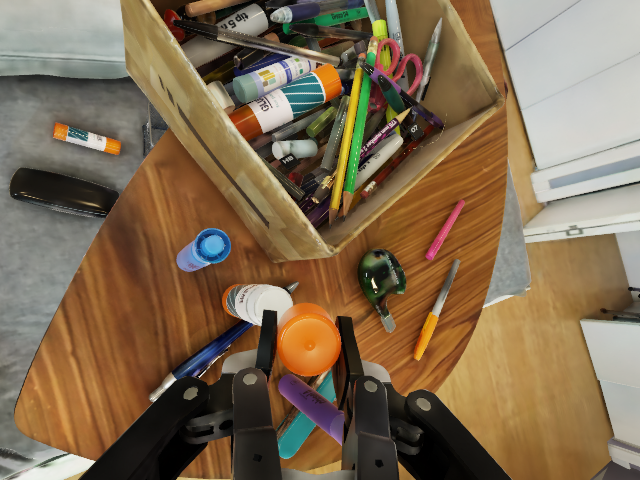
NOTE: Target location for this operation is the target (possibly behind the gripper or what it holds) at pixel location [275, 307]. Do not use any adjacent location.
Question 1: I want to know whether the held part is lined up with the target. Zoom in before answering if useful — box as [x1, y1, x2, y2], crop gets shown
[220, 240, 370, 390]
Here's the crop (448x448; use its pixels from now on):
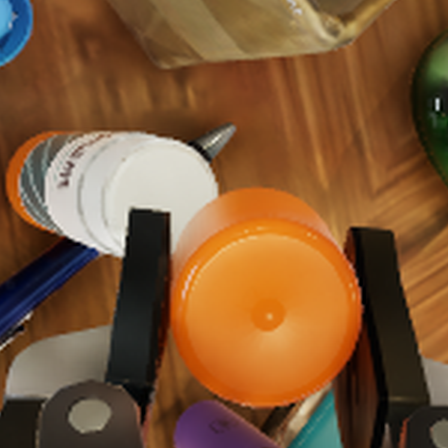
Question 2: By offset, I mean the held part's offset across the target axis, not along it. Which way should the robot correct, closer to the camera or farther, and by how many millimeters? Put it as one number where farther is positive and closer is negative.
-5 mm
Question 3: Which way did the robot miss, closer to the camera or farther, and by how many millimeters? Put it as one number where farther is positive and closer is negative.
+5 mm
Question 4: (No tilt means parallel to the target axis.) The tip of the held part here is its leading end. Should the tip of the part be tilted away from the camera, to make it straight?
No
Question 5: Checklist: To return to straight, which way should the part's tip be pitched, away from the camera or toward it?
The tip should be pitched 16° toward the camera.
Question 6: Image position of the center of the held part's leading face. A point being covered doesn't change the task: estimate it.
(255, 269)
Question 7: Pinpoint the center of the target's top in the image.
(165, 201)
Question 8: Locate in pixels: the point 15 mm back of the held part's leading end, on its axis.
(265, 295)
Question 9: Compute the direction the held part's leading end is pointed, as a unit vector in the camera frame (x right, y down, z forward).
[-0.14, 0.00, 0.99]
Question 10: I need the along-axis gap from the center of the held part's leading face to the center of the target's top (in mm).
37
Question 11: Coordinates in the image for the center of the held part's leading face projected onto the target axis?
(239, 216)
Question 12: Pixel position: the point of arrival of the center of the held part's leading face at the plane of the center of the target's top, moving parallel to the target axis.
(178, 245)
